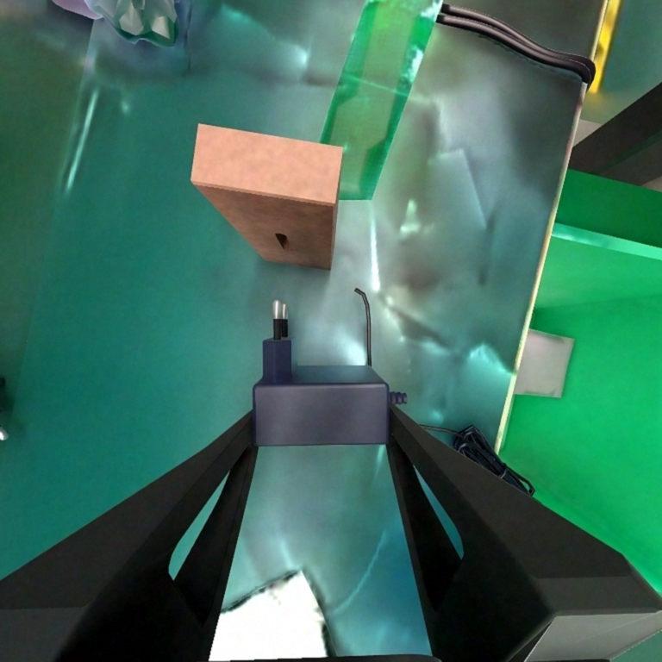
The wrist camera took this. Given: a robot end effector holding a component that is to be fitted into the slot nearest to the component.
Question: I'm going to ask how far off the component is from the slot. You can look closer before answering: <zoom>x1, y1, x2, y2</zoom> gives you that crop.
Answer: <zoom>150, 150, 470, 470</zoom>
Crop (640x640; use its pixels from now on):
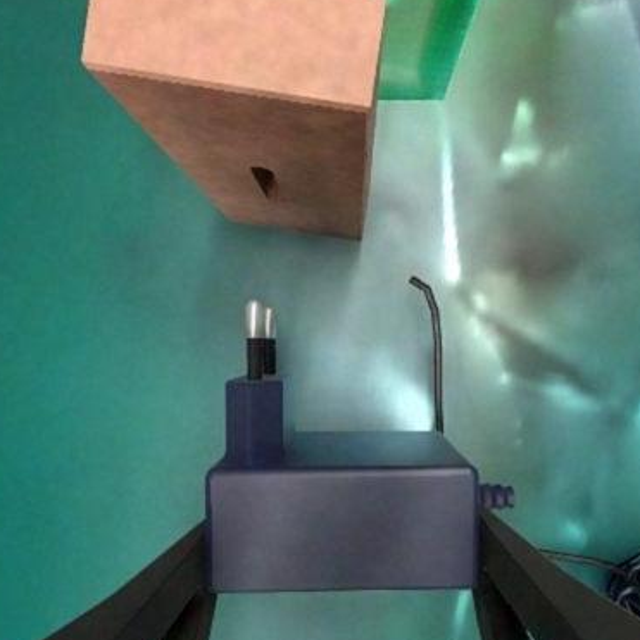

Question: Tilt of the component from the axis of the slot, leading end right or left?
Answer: Left

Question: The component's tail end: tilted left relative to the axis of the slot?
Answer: No

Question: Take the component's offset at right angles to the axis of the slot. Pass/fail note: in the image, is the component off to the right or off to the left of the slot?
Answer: Off to the right

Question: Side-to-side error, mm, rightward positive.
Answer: 2 mm

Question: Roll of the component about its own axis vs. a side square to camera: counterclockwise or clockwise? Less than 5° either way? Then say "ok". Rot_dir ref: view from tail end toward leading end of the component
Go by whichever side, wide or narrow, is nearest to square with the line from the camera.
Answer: Counterclockwise

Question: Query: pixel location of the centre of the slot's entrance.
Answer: [269, 186]

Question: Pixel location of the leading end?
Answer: [261, 303]

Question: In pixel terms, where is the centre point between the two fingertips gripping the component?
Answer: [344, 530]

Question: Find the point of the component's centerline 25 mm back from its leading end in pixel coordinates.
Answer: [263, 400]

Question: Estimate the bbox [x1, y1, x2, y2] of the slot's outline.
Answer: [250, 166, 285, 201]

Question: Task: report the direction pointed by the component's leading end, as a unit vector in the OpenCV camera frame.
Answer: [0.00, -1.00, -0.04]

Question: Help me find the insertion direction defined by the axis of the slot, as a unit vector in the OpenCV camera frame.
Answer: [0.15, -0.99, -0.02]

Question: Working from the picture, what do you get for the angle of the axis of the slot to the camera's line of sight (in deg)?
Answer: 72

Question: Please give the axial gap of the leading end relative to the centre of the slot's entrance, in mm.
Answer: 30

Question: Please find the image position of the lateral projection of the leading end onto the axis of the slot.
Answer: [252, 302]

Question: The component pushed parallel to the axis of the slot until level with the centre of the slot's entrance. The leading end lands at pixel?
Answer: [278, 185]
